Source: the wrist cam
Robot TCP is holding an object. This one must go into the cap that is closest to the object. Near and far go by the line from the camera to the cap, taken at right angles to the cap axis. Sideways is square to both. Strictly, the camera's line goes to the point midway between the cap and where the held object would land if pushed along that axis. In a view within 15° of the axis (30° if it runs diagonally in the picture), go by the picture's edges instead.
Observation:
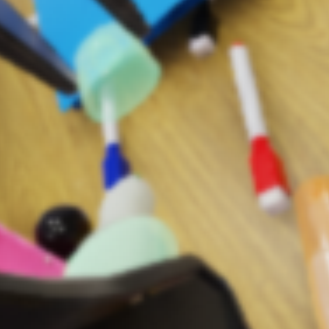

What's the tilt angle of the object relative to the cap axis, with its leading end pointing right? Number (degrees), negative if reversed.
14
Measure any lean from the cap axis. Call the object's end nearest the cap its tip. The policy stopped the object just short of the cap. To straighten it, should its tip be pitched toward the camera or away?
Its tip should be pitched toward the camera.
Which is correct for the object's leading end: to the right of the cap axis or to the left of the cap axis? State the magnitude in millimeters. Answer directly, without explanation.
Left, 7.0 mm
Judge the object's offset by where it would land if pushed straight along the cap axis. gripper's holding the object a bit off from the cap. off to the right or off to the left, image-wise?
to the left
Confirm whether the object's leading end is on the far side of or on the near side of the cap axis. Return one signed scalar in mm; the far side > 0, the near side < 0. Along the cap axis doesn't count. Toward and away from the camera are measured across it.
5.5
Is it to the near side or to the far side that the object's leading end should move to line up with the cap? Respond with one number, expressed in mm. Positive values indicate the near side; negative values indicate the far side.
5.5
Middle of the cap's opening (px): (122, 89)
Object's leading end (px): (131, 178)
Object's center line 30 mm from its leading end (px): (121, 249)
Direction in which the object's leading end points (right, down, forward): [0.08, -0.41, 0.91]
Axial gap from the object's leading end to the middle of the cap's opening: 36.1 mm
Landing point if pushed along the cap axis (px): (106, 114)
